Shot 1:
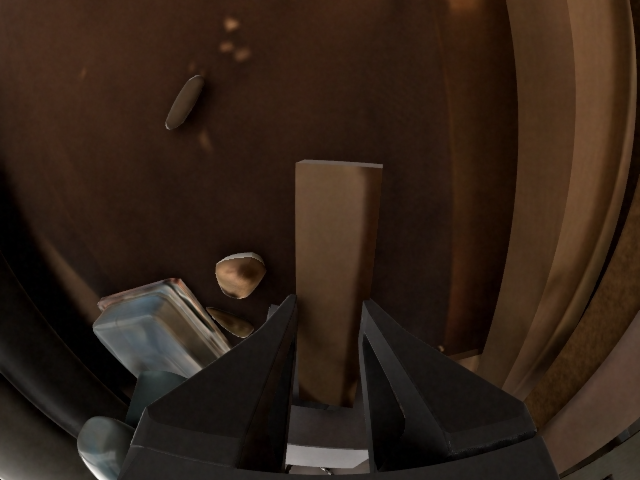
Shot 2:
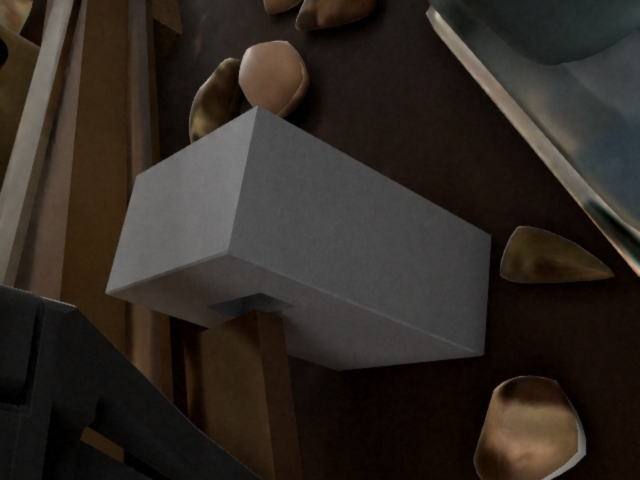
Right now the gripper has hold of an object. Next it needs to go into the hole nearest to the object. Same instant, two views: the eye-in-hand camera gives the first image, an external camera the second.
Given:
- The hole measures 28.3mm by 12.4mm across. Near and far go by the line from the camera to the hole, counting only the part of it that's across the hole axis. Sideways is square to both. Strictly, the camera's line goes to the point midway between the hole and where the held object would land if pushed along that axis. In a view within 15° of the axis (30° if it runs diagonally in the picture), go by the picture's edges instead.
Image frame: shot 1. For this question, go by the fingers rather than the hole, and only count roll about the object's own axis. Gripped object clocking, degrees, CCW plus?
-12°

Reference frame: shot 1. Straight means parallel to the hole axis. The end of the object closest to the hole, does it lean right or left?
It leans right.

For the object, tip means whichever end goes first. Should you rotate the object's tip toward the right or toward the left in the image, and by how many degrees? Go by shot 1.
Toward the left, 17°

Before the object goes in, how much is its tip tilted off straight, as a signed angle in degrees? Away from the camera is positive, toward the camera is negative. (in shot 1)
-2°

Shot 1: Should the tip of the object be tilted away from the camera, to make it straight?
Yes

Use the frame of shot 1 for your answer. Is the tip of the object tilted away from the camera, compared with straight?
No

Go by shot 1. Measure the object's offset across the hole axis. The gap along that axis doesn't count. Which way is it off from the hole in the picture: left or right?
Right

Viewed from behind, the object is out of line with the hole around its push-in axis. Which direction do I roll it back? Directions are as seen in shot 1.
Counterclockwise
